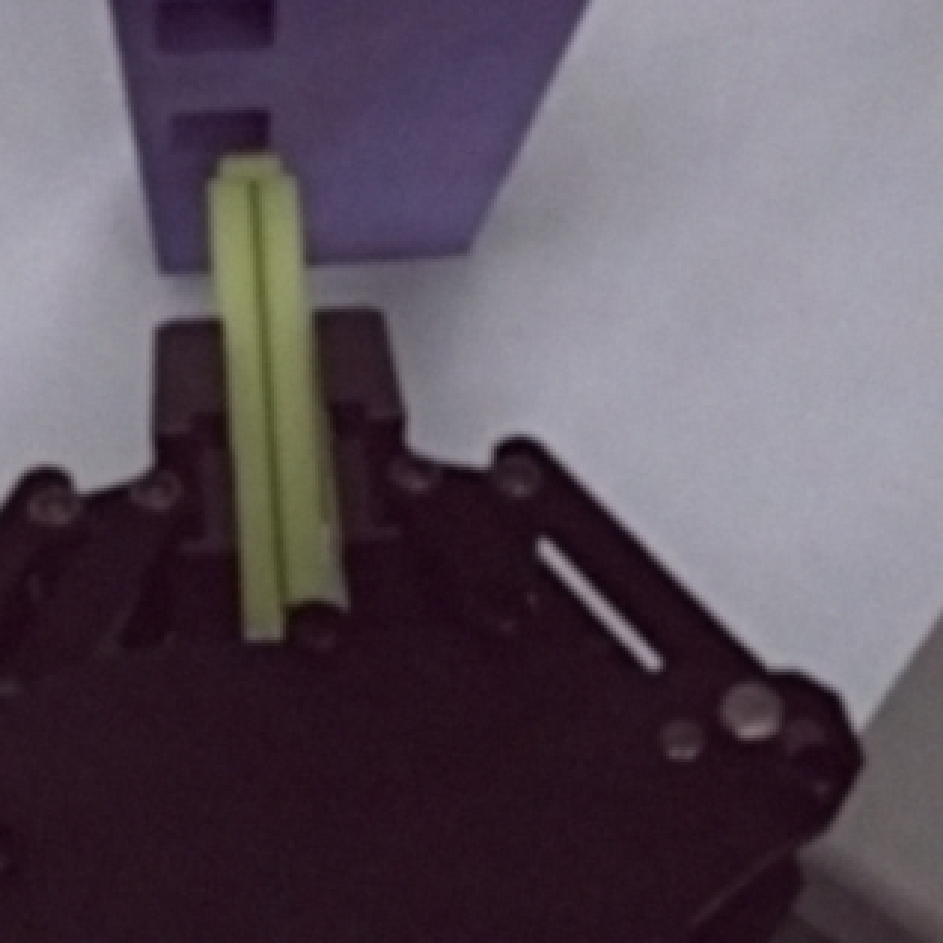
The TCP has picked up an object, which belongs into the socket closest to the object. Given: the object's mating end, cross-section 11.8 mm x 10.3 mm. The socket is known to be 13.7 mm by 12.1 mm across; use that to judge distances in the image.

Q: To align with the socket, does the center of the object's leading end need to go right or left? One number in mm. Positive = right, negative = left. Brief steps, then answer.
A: Leading end at (248, 166), socket at (218, 131)
Gap along the axis ≈ 2.3 mm
Pushed straight in, it lands at (247, 148)
Its miss has a component of 27.9 px right
Scale that way ≈ 8.39 px/mm
Offset = 27.9 / 8.39 = 3.3 mm
Answer: -3.3
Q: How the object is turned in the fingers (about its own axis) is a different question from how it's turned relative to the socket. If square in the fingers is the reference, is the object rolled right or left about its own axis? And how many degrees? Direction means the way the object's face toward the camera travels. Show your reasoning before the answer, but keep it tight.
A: Across its leading end, its midline runs from (218, 168) to (278, 164)
Square in the fingers, that would run from (218, 168) to (278, 164)
So it's rolled about 0°
Answer: 0°
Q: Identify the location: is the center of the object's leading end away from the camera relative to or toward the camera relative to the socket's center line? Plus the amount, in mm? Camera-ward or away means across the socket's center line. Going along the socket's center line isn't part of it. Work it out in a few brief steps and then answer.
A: Leading end at (248, 166), socket at (218, 131)
Gap along the axis ≈ 2.3 mm
Pushed straight in, it lands at (247, 148)
Its miss has a component of 18.7 px away from the camera
Scale that way ≈ 2.82 px/mm
Offset = 18.7 / 2.82 = 6.6 mm
Answer: Away, 6.6 mm
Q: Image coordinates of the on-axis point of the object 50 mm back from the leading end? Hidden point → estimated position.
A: (277, 581)
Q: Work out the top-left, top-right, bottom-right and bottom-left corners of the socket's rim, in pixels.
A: (164, 113), (271, 107), (269, 147), (169, 153)
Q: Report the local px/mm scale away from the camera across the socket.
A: 2.9
